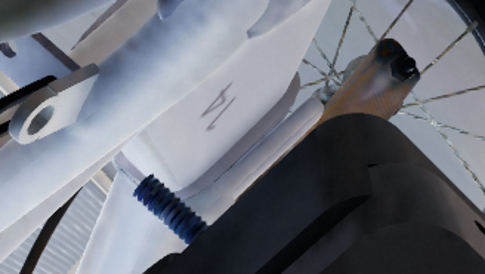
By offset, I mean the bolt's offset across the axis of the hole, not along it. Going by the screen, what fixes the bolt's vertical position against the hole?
Bring it lower
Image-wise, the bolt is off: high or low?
High
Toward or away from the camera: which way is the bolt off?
Toward the camera
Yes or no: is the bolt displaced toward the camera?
Yes
